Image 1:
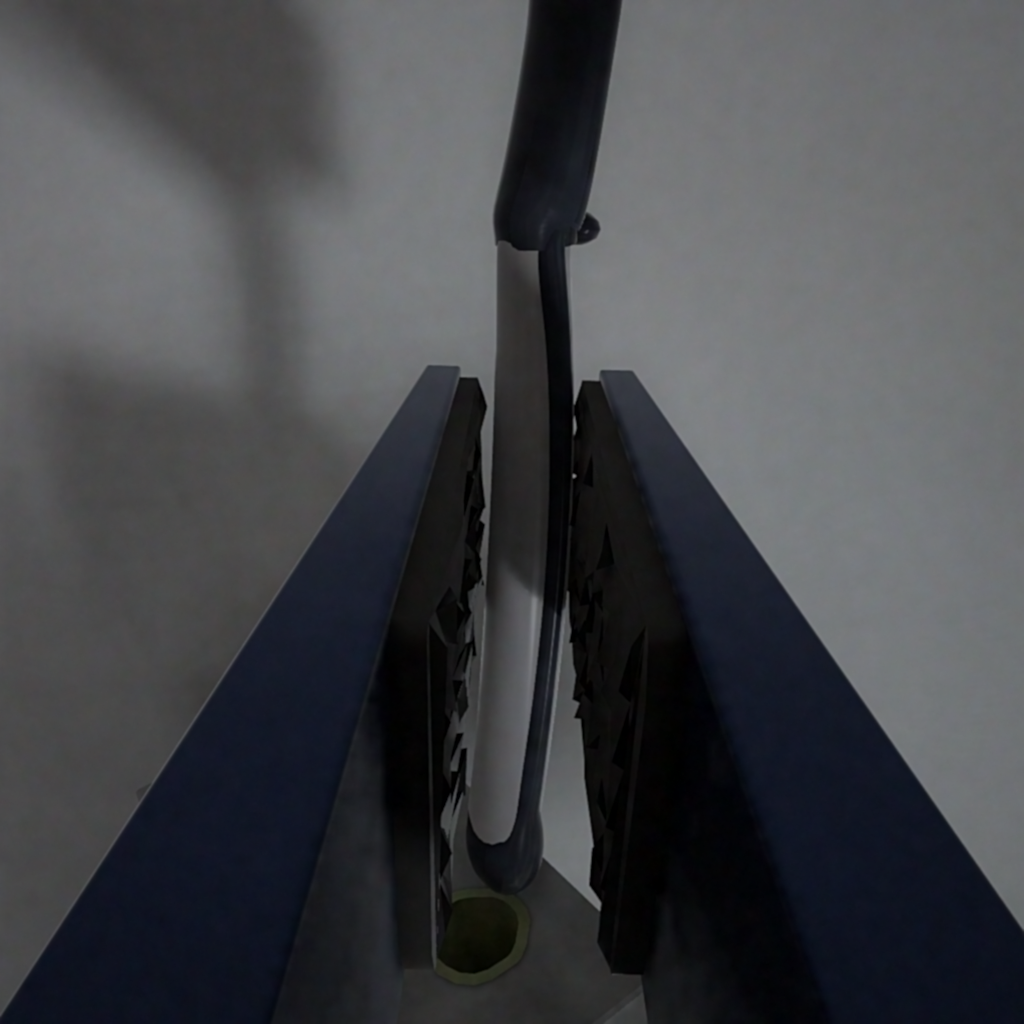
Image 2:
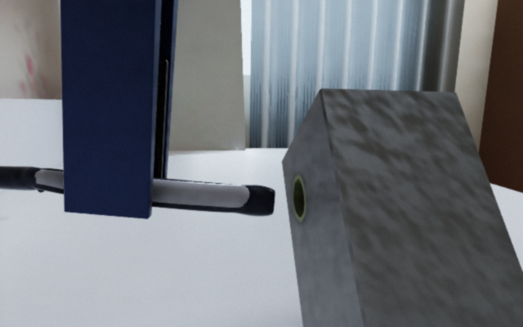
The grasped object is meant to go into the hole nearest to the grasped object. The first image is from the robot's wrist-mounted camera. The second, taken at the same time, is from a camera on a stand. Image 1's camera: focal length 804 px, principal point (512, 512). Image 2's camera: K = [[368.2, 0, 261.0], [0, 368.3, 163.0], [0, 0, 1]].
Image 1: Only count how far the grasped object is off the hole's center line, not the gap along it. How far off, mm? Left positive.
-5.5 mm
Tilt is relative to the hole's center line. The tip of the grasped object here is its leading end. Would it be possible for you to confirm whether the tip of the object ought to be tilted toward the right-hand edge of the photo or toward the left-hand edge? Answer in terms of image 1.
It ought to be tilted toward the right-hand edge.
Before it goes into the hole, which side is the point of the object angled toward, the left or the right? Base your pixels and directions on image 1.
It's angled toward the left.
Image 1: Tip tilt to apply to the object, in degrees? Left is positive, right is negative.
-11°
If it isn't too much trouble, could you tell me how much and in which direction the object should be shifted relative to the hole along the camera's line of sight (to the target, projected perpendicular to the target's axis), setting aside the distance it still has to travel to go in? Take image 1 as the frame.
1.5 mm toward the camera
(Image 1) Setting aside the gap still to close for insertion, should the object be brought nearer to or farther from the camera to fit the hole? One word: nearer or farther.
nearer
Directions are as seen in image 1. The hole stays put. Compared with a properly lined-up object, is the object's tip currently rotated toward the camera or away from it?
The tip is rotated 7° away from the camera.
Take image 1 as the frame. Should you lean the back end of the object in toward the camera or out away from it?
away
